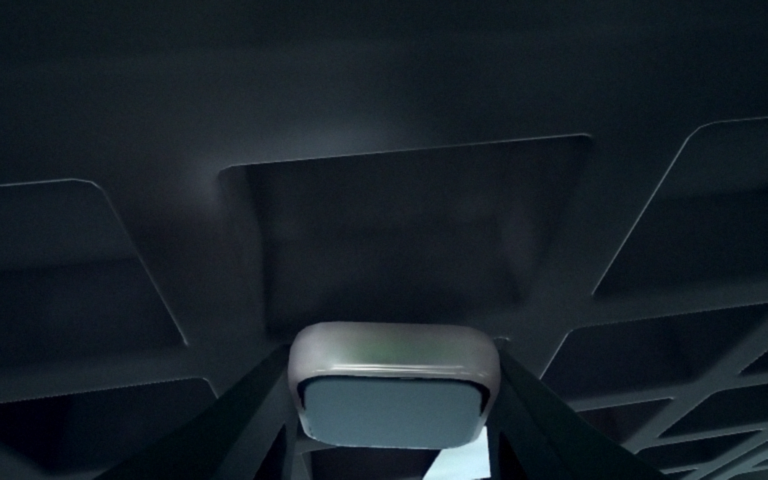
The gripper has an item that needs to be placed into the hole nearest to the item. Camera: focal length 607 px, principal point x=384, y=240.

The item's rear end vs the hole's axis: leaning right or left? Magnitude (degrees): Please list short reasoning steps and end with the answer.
Leading end at x=393, y=361
10 mm back along its center line: x=392, y=411
If it were straight, that would be at x=401, y=411
The difference has a component of 9.6 px left
At about 5.3 px/mm, that's 9.6 / 5.3 = 1.8 mm
Its rear end leans asin(1.8 / 10) = 10° that way, so its leading end points right
=> 10 degrees left

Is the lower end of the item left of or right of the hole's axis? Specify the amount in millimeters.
5.8 mm left

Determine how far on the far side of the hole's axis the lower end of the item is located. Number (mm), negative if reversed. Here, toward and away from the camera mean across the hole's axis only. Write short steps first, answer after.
Leading end at x=393, y=361, hole at x=403, y=255
Gap along the axis ≈ 14.9 mm
Pushed straight in, it lands at x=382, y=296
Its miss has a component of 36.0 px away from the camera
Scale that way ≈ 2.52 px/mm
Offset = 36.0 / 2.52 = 14.3 mm
=> 14.3
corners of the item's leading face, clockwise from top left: x=299, y=312, x=492, y=318, x=465, y=399, x=318, y=394
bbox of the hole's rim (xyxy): [211, 133, 603, 341]
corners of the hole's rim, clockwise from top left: x=211, y=169, x=603, y=133, x=523, y=309, x=264, y=341
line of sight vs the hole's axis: 58 degrees
